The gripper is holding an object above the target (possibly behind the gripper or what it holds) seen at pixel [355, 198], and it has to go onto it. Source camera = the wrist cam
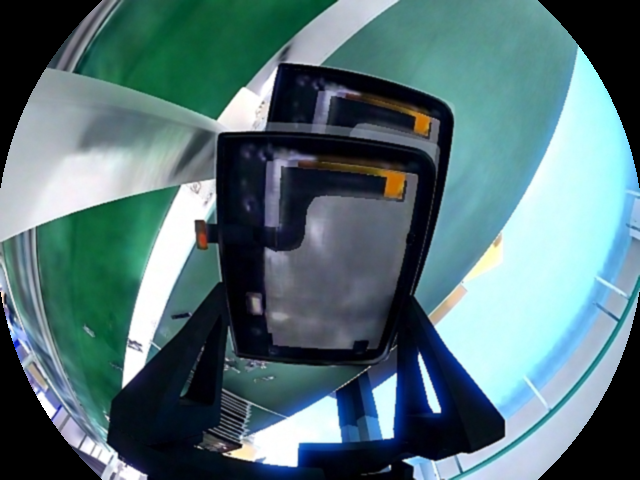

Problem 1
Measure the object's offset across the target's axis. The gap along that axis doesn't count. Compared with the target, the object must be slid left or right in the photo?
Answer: Right

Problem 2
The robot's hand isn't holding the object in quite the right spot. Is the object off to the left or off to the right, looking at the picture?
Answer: It's off to the left.

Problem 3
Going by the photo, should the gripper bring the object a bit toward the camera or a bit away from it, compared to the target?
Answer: A bit toward the camera, 25.6 mm.

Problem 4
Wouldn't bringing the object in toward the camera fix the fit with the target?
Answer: Yes

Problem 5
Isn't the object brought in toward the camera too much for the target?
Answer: No

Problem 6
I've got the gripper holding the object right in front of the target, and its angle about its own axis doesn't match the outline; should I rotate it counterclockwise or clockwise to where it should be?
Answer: Rotate it 4° clockwise.

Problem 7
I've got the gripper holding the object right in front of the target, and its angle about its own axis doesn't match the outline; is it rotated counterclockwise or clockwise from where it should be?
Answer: It's rotated 4° counterclockwise from where it should be.

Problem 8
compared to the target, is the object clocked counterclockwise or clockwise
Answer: counterclockwise
